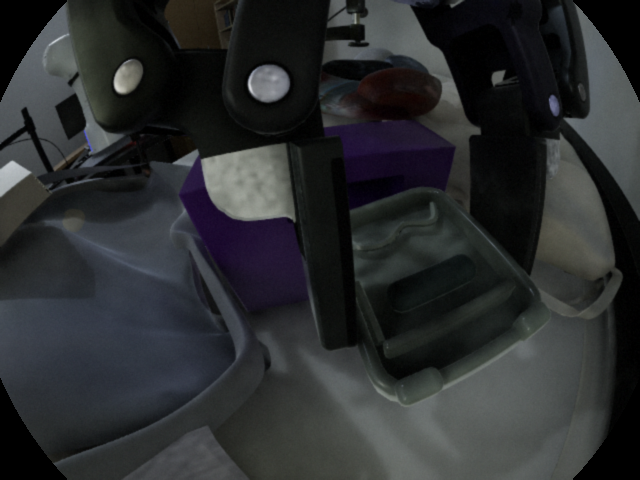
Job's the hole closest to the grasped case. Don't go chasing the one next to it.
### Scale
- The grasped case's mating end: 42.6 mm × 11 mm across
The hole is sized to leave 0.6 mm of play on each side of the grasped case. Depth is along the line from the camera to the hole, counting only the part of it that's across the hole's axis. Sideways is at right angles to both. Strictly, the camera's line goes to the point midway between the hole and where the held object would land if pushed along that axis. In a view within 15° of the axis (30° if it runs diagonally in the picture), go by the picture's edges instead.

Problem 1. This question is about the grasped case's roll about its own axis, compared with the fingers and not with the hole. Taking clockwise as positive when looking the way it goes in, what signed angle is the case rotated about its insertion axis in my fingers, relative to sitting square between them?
-11.0°
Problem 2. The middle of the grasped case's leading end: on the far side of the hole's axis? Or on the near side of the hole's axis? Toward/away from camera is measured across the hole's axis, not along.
Far side
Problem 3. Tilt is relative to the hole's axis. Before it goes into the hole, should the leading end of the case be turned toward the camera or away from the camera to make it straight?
toward
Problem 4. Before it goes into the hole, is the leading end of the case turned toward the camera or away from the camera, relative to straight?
away
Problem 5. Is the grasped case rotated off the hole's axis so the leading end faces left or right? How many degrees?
Left, 2.3 degrees
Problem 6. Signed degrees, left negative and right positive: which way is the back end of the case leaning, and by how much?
+2.3°
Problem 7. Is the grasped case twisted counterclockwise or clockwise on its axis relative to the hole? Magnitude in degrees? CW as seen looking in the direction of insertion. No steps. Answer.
Counterclockwise, 10.6 degrees
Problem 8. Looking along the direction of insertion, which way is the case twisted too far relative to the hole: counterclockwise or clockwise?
counterclockwise
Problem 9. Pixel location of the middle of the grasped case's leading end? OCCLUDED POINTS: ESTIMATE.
[378, 212]
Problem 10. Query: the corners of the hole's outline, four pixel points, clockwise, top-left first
[281, 195], [405, 174], [401, 201], [287, 223]
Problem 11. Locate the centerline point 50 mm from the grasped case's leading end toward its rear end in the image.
[463, 346]
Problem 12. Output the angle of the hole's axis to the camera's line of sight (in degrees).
38.7 degrees
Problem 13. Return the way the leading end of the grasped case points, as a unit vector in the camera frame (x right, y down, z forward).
[-0.20, -0.63, 0.75]
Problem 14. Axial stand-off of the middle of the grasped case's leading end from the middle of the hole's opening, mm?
8.6 mm
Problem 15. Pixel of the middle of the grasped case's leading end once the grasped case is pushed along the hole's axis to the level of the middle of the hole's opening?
[369, 197]
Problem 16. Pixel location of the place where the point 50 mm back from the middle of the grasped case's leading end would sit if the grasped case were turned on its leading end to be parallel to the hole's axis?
[454, 353]
